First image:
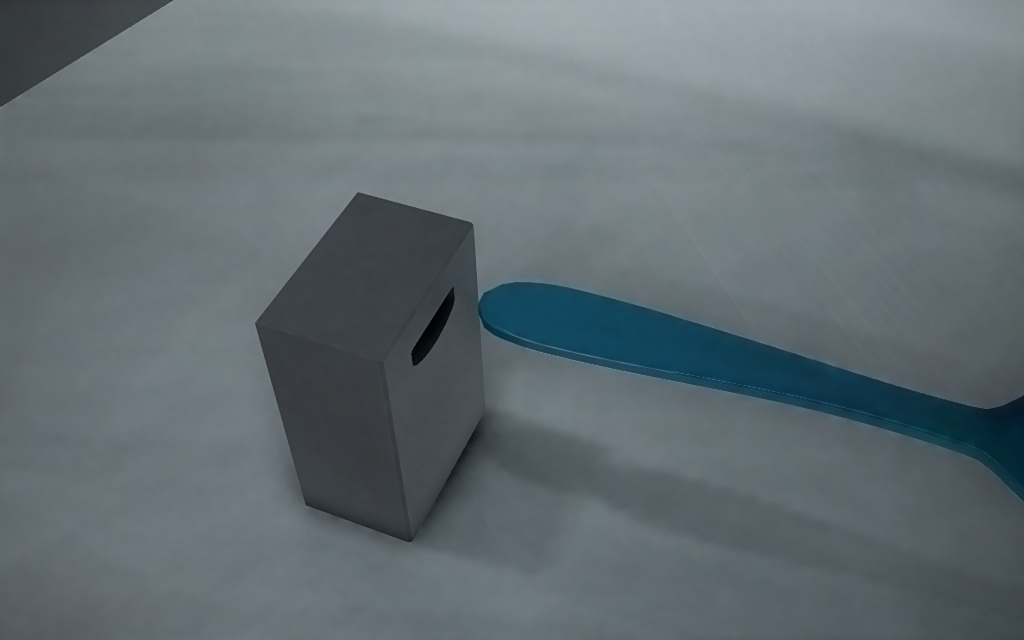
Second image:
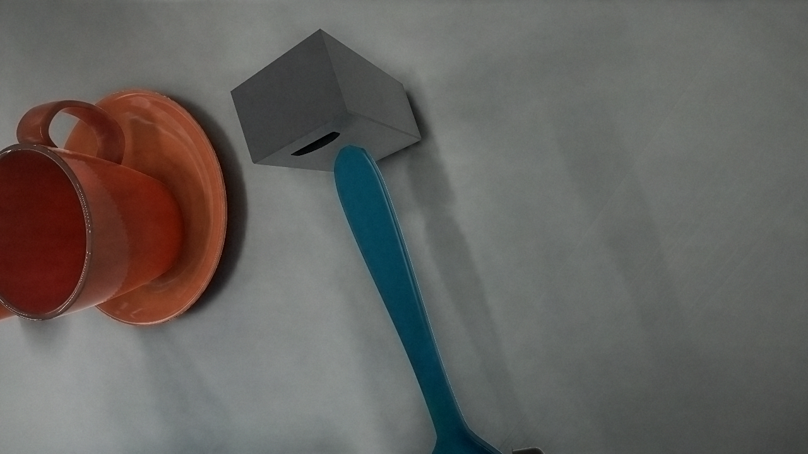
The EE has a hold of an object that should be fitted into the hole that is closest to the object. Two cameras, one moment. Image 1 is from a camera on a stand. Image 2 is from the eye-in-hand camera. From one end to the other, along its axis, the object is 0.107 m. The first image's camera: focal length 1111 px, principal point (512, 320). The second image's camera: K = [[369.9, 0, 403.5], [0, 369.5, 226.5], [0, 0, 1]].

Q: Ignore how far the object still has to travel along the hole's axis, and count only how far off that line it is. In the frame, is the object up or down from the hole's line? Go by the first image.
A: It's up from the line in the frame.
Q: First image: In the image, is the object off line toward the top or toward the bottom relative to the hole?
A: Toward the top
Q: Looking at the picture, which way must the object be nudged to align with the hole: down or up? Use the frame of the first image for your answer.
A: Down
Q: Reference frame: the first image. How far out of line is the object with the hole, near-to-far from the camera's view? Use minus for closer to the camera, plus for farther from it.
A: +5.0 mm
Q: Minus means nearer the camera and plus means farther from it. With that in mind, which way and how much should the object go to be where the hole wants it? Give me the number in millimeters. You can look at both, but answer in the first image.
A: -5.0 mm
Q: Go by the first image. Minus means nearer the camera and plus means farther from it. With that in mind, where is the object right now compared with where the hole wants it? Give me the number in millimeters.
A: +5.0 mm
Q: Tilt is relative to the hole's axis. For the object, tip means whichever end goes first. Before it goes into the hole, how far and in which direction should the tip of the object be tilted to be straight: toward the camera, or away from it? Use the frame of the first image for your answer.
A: 4° away from the camera
